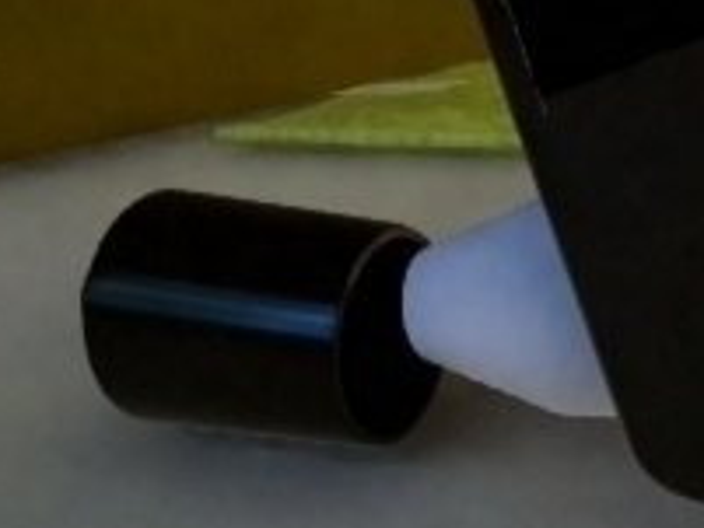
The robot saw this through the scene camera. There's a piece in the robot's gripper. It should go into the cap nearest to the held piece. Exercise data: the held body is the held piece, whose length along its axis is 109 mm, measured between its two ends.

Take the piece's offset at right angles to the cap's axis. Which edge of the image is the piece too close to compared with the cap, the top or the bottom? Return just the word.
top

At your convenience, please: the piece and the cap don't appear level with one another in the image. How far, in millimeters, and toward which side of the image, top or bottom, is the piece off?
Toward the top, 2.7 mm

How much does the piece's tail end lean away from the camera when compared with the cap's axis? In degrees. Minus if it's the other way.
-3

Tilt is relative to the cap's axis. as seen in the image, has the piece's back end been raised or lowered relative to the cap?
it's been raised.

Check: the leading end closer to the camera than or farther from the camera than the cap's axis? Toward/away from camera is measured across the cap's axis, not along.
closer

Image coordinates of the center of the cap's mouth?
(395, 337)

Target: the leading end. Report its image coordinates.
(434, 303)

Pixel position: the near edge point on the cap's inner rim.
(340, 331)

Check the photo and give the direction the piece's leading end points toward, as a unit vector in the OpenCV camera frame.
[-0.79, 0.00, 0.62]

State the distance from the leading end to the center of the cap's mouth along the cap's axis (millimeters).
3.7

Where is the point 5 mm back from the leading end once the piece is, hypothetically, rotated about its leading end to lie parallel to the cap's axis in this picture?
(499, 311)

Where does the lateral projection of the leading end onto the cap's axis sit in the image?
(440, 343)

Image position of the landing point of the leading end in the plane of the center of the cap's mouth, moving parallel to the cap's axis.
(388, 298)
